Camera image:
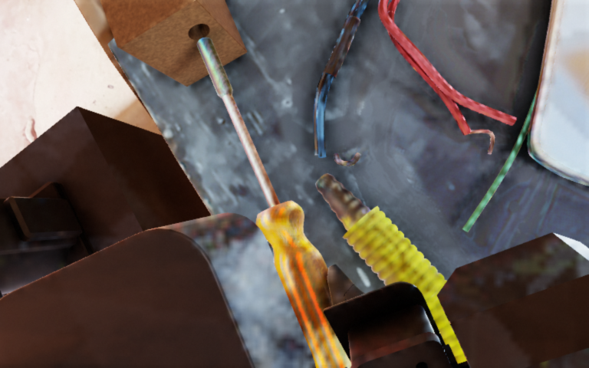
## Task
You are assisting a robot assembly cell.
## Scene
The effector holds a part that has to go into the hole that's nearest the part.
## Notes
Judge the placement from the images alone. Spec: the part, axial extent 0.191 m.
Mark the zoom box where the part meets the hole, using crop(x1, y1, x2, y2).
crop(140, 0, 250, 110)
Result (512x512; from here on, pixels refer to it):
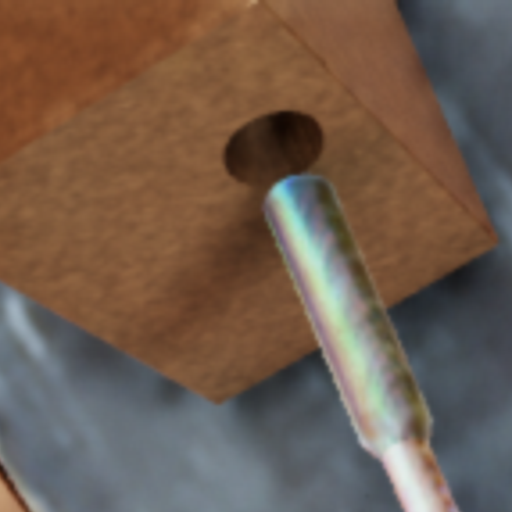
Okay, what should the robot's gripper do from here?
Shift the part 6.9 mm toward the camera. Then push it straight in.
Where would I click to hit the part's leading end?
[297, 195]
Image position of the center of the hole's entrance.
[274, 149]
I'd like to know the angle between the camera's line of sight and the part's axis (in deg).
58°
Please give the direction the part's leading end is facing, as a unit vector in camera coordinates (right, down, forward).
[-0.39, -0.91, 0.15]
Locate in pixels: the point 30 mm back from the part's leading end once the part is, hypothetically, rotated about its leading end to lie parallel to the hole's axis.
[389, 418]
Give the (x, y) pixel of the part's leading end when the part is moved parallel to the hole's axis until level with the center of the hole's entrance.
[291, 181]
